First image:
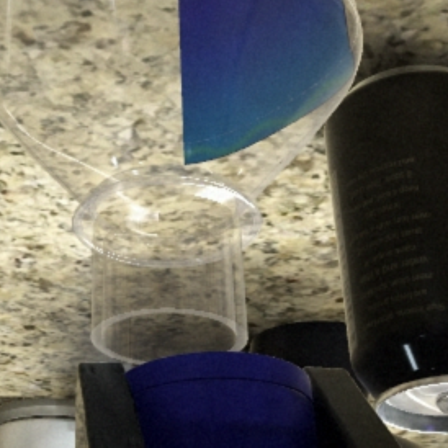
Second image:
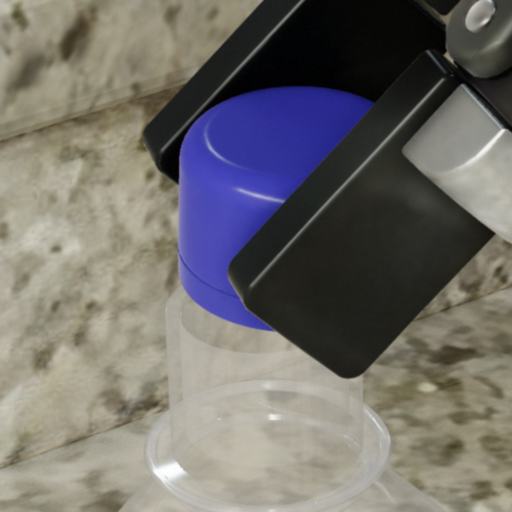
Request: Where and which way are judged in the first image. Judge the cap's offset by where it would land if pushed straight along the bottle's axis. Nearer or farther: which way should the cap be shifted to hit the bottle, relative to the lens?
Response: Farther
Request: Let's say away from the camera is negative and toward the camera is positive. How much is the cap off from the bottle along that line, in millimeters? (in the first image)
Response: +1.8 mm
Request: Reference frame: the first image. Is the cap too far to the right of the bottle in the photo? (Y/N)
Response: Y
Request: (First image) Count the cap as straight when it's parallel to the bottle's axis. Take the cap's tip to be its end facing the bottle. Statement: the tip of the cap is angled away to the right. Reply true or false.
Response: false
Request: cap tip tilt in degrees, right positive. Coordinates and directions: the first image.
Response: -1.9
